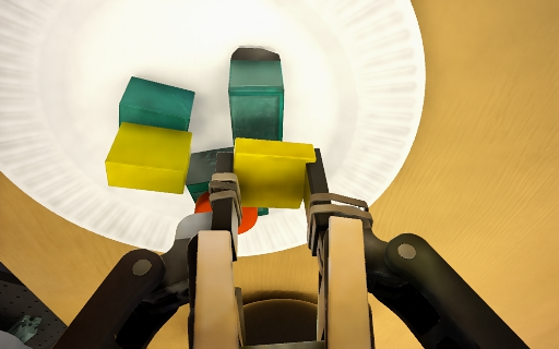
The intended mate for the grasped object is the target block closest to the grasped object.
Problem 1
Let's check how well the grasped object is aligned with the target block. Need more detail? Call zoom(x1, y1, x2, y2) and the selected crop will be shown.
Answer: zoom(170, 20, 370, 220)
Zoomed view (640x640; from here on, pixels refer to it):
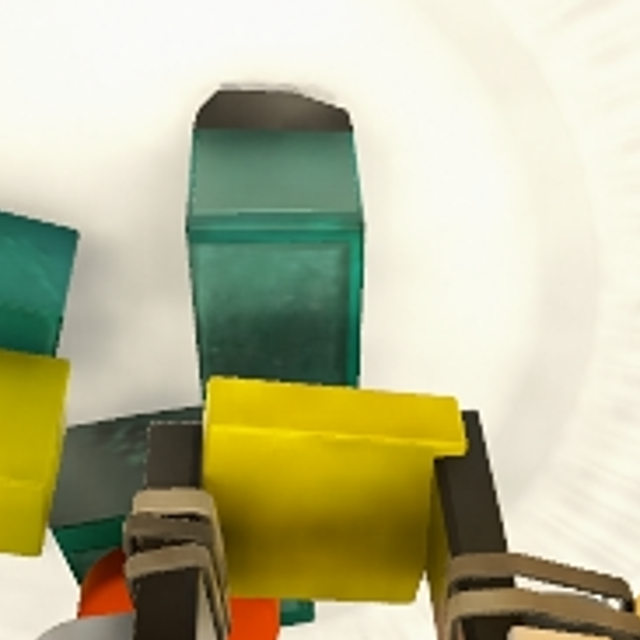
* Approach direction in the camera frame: [-0.06, -0.72, 0.69]
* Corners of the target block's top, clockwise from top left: [183, 225], [367, 223], [359, 419], [202, 423]
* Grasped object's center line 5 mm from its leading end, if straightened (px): [318, 500]
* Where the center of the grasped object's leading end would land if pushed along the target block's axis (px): [309, 356]
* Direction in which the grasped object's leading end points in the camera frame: [-0.08, -0.72, 0.69]
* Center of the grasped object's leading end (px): [316, 473]
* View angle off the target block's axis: 38°
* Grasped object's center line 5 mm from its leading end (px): [318, 500]
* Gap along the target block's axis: 24.5 mm
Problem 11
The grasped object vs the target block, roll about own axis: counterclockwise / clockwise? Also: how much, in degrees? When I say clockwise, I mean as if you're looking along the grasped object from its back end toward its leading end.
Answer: 8° clockwise
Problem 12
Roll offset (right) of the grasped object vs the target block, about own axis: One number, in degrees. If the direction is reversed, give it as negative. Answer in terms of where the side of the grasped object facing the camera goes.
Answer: 8
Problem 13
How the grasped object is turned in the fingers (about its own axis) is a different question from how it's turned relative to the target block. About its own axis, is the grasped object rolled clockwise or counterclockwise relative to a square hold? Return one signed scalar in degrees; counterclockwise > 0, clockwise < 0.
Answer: -10
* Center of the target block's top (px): [278, 330]
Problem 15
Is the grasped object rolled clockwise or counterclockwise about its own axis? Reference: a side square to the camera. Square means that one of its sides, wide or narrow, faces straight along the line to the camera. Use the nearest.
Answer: Clockwise
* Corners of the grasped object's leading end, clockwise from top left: [208, 373], [458, 393], [406, 555], [190, 543]
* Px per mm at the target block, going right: 6.9
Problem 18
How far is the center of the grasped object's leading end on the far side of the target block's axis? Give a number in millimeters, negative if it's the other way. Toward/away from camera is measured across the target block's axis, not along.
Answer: 5.0
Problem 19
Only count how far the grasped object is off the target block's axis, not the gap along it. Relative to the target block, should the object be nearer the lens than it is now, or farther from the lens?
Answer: Nearer
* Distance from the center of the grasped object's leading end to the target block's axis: 6.6 mm
